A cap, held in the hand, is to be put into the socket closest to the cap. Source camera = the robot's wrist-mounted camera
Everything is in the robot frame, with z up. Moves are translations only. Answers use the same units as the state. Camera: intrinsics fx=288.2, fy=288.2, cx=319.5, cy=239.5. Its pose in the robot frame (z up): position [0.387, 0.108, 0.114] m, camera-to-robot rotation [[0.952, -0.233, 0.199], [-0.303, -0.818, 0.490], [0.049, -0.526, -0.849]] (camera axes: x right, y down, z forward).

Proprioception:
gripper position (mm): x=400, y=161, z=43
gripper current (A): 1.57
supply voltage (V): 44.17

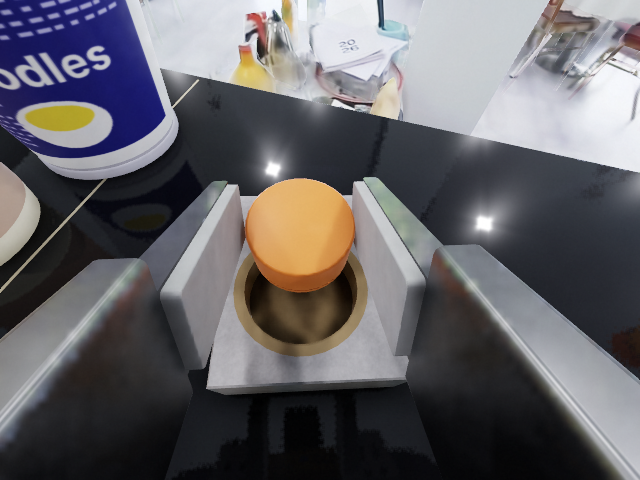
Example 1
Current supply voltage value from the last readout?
44.17 V

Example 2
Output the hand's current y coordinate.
161

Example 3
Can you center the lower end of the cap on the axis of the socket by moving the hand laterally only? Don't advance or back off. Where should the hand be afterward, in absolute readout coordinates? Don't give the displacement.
x=397, y=149, z=43
